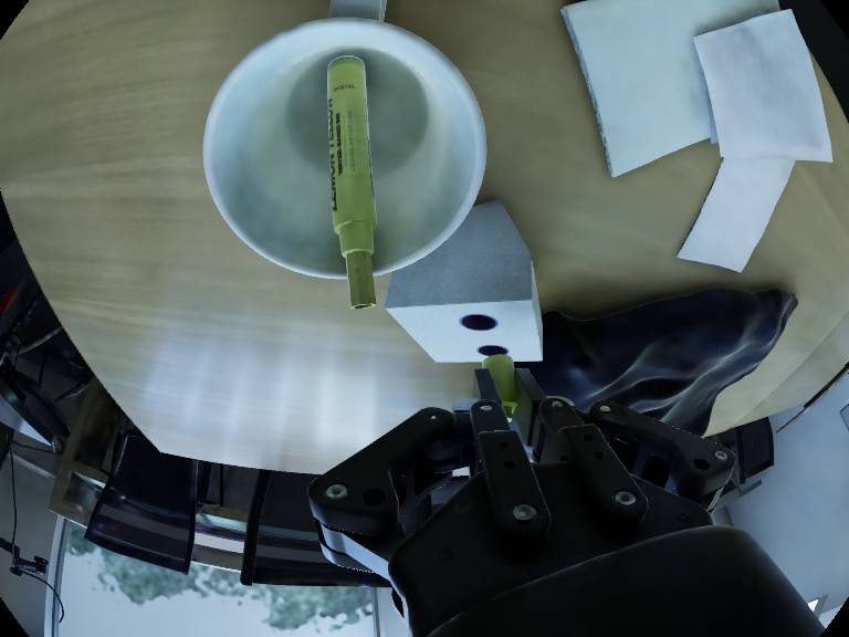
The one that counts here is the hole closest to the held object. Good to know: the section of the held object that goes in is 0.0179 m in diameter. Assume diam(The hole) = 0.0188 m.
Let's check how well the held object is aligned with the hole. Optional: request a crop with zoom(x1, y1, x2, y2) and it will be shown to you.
zoom(420, 300, 560, 440)
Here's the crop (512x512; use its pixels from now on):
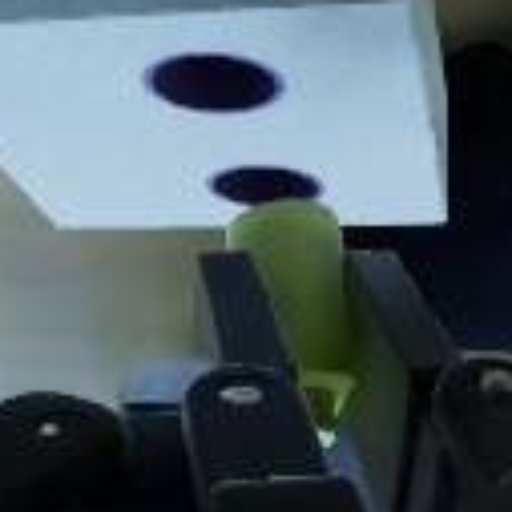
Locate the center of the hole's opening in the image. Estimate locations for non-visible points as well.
(213, 84)
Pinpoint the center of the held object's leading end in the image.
(283, 227)
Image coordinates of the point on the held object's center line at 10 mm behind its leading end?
(289, 290)
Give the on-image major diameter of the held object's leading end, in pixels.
113
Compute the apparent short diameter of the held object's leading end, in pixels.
55
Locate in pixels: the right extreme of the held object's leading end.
(339, 224)
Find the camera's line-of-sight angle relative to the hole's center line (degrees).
64
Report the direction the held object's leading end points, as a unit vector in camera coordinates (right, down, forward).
[0.03, -0.80, 0.60]
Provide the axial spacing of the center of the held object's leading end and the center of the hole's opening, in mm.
22
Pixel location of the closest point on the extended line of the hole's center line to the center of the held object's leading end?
(202, 225)
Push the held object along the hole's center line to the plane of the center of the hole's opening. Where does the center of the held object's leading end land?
(290, 85)
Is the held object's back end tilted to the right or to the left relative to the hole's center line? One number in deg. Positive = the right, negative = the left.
7
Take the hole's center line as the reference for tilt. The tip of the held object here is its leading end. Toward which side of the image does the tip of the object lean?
Left
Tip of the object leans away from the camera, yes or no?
Yes
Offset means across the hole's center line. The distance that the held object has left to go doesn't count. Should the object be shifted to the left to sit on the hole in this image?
Yes
